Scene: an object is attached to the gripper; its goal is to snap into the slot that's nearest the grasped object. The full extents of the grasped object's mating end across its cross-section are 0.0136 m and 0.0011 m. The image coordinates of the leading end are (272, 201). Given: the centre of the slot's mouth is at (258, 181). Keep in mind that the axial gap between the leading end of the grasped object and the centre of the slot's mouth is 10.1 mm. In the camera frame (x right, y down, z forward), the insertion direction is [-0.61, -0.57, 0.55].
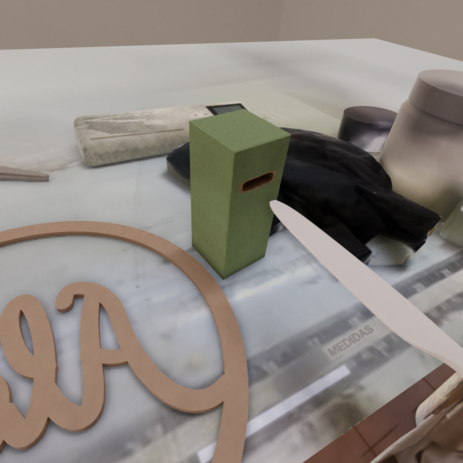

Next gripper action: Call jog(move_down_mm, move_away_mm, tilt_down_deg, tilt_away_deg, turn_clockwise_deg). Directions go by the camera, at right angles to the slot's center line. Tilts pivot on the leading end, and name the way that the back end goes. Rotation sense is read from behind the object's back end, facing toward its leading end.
jog(-3.1, -2.9, -4, -5, -12)

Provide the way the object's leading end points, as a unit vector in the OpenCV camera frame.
[-0.61, -0.64, 0.47]

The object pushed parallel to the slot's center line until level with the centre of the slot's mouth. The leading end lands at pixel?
(257, 189)
